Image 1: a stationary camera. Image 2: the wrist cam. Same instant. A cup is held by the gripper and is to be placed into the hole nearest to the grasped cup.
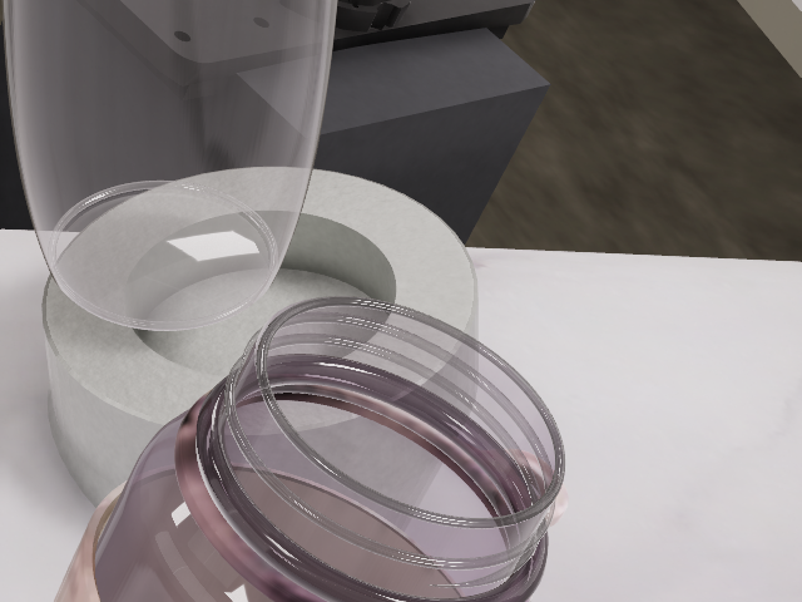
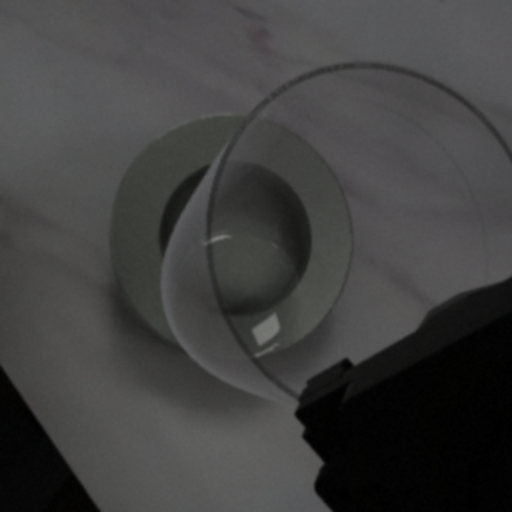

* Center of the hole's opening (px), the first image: (260, 291)
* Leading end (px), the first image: (163, 258)
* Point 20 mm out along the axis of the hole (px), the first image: (256, 232)
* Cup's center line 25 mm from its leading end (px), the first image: (165, 185)
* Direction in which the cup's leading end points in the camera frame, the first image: [-0.07, 0.76, 0.64]
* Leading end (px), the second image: (237, 295)
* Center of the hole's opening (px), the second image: (238, 239)
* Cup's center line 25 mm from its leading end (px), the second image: (250, 290)
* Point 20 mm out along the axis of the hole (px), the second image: (246, 236)
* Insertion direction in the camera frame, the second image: [-0.28, -0.07, 0.96]
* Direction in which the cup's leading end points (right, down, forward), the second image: [-0.30, 0.03, 0.95]
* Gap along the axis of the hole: 8 mm
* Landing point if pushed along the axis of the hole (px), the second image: (234, 294)
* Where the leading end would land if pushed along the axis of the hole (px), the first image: (165, 281)
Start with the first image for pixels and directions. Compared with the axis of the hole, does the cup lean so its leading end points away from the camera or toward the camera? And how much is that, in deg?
Away, 3°
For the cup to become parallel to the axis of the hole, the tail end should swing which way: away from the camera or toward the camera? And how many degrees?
Away, 3°
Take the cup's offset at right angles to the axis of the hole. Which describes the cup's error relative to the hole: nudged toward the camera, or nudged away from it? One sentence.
It's nudged away from the camera.
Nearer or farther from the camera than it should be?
farther
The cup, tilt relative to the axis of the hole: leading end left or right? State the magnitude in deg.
Left, 5°
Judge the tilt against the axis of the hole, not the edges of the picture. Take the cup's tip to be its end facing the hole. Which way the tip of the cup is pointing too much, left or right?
It points too much to the left.
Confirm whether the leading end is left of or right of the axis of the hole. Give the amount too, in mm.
Left, 26 mm
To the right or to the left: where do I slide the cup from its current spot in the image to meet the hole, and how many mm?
To the right, 26 mm
